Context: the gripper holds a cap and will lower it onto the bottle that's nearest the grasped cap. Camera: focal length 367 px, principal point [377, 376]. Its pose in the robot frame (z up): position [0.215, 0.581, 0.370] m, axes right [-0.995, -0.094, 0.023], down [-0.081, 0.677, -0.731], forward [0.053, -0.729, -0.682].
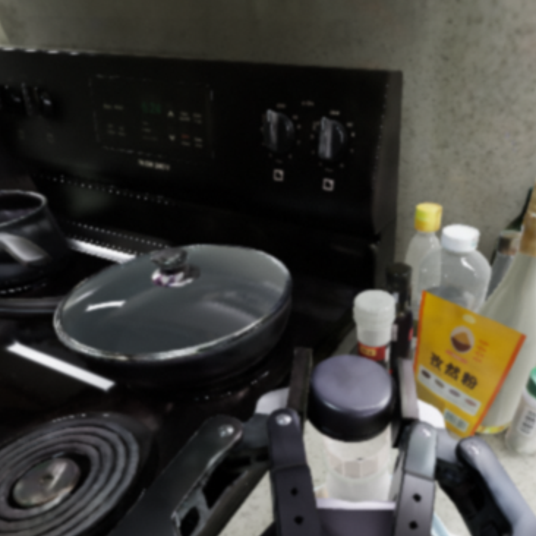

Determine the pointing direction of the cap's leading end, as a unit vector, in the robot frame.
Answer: [0.16, 0.04, -0.99]
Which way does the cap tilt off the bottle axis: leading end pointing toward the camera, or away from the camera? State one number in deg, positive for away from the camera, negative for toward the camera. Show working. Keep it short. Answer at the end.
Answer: If it were straight, the cap would be seen about 42° from end-on
It's seen about 43° from end-on
Its upper end leans 43 - 42 = 1° away from the camera, so its leading end points toward the camera
Answer: -1
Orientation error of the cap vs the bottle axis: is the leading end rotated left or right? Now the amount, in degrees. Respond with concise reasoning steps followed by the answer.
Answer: Leading end at [348, 408]
10 mm back along its center line: [351, 393]
If it were straight, that would be at [348, 393]
The difference has a component of 3.5 px right
At about 2.21 px/mm, that's 3.5 / 2.21 = 1.6 mm
Its upper end leans asin(1.6 / 10) = 9° that way, so its leading end points left
Answer: Left, 9°
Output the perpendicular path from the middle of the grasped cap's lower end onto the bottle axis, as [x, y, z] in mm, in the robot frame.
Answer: [-2.9, -4.0, 0.0]
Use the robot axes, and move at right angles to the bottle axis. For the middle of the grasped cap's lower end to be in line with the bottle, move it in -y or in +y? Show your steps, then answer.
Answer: Move right ≈ 3.5 mm, along [-0.99, -0.17, 0.00]
Move away from the camera ≈ 3.5 mm, along [0.17, -0.99, 0.00]
y: 3.5 × -0.17 + 3.5 × -0.99 = -4.1 mm
Answer: -y
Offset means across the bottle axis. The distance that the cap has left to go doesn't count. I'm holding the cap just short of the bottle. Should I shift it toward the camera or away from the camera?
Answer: I should shift it away from the camera.
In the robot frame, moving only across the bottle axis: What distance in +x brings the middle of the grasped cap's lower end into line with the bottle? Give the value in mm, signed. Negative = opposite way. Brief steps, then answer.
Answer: Move right ≈ 3.5 mm, along [-0.99, -0.17, 0.00]
Move away from the camera ≈ 3.5 mm, along [0.17, -0.99, 0.00]
x: 3.5 × -0.99 + 3.5 × 0.17 = -2.9 mm
Answer: -2.9
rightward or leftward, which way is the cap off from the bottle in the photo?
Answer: leftward
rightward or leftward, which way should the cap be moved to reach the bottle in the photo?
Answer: rightward
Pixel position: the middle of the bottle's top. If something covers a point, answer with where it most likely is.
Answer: [356, 433]
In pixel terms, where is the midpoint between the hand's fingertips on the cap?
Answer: [352, 365]
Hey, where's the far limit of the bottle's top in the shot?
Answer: [355, 408]
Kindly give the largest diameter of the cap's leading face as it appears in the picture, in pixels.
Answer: 88 px
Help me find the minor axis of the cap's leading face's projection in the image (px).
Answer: 63 px
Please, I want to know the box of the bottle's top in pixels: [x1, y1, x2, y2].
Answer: [323, 408, 390, 461]
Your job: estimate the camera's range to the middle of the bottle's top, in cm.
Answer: 19.5 cm
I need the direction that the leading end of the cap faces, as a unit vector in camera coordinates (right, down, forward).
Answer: [-0.18, 0.73, 0.65]
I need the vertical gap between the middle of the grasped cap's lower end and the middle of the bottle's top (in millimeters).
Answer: 23.9 mm
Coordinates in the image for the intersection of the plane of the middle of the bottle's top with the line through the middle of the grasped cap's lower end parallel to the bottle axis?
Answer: [350, 439]
